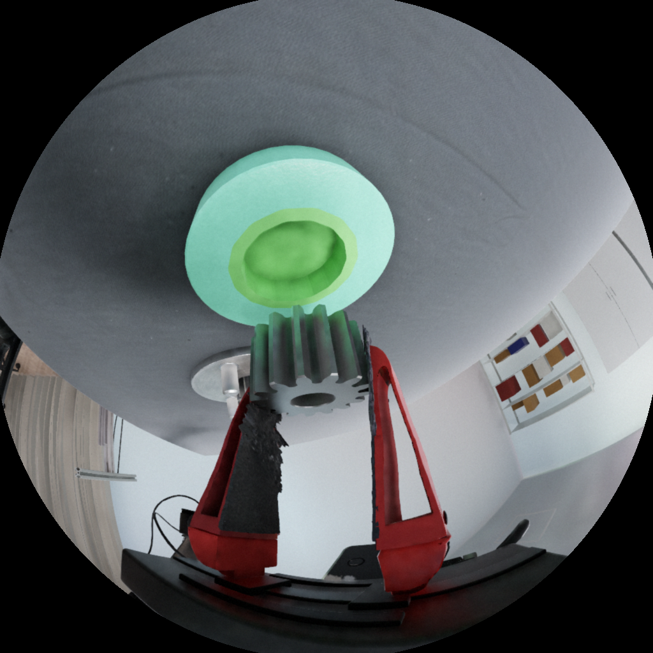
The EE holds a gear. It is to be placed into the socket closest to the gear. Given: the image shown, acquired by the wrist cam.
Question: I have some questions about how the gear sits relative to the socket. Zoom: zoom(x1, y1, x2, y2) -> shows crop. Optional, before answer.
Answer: zoom(120, 150, 460, 490)
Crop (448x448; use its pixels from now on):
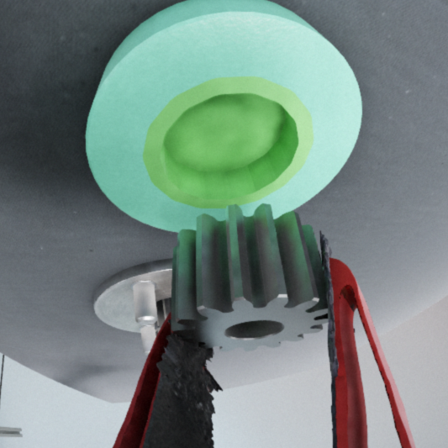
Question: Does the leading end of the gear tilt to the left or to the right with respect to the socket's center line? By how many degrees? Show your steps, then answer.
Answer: Leading end at x=244, y=250
20 mm back along its center line: x=252, y=312
If it were straight, that would be at x=261, y=312
The difference has a component of 8.9 px to the left
At about 3.72 px/mm, that's 8.9 / 3.72 = 2.4 mm
Its rear end leans asin(2.4 / 20) = 7° that way, so its leading end points to the right
Final answer: 7 deg right
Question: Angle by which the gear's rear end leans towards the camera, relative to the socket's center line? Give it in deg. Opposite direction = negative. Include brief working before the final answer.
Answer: Leading end at x=244, y=250
20 mm back along its center line: x=252, y=312
If it were straight, that would be at x=261, y=312
The difference has a component of 1.8 px nearer to the camera
At about 1.1 px/mm, that's 1.8 / 1.1 = 1.6 mm
Its rear end leans asin(1.6 / 20) = 5° that way, so its leading end points further from the camera
Final answer: 5
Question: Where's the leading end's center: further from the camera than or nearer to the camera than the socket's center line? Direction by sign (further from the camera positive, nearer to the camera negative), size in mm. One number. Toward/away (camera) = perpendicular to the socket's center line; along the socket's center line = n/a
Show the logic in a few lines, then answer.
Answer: Leading end at x=244, y=250, socket at x=231, y=153
Gap along the axis ≈ 29.7 mm
Pushed straight in, it lands at x=227, y=178
Its miss has a component of 23.3 px further from the camera
Scale that way ≈ 2.06 px/mm
Offset = 23.3 / 2.06 = 11.3 mm
Final answer: 11.3
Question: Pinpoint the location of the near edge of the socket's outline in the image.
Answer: x=218, y=95
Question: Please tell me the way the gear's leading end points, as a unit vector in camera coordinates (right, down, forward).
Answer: [-0.14, -0.80, 0.59]
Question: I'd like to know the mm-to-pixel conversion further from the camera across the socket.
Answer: 2.2
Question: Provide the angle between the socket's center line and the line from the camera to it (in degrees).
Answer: 43
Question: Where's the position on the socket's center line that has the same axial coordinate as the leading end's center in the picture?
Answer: x=251, y=227
